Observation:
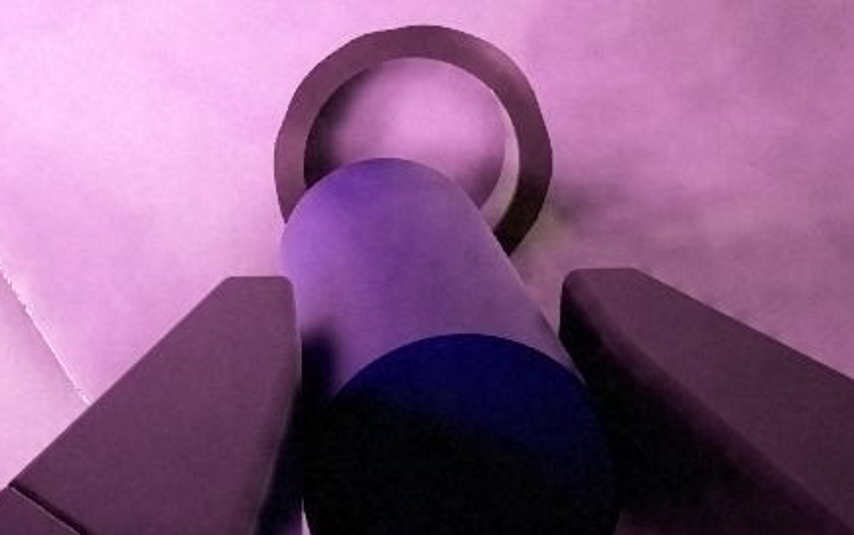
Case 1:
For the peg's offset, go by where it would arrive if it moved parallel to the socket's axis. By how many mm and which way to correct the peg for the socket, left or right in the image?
2.6 mm right
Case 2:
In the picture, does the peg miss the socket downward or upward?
It misses downward in the picture.
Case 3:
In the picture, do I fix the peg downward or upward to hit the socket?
Fix it upward in the picture.
